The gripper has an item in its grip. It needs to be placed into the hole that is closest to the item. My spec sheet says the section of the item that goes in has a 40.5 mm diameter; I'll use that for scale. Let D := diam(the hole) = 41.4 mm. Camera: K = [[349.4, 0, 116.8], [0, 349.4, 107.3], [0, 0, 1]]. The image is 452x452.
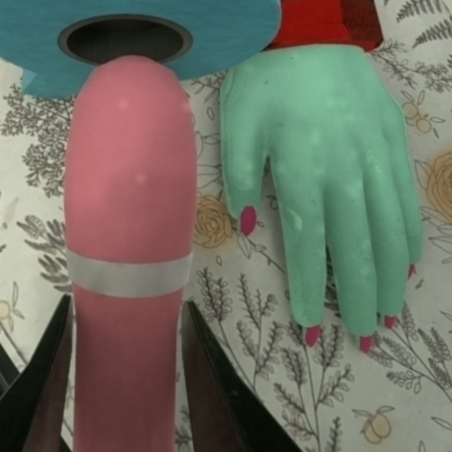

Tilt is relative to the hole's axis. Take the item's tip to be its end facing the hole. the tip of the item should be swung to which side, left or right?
left
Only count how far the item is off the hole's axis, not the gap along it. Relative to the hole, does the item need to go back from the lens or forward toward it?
Forward toward the lens, 6.7 mm.
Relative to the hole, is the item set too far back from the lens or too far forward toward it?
Too far back from the lens, 6.7 mm.
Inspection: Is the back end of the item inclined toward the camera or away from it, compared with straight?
The back end is inclined 7.0° away from the camera.
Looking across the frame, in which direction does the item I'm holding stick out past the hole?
To the right.
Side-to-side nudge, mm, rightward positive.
-3.2 mm
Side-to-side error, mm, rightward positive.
3.2 mm
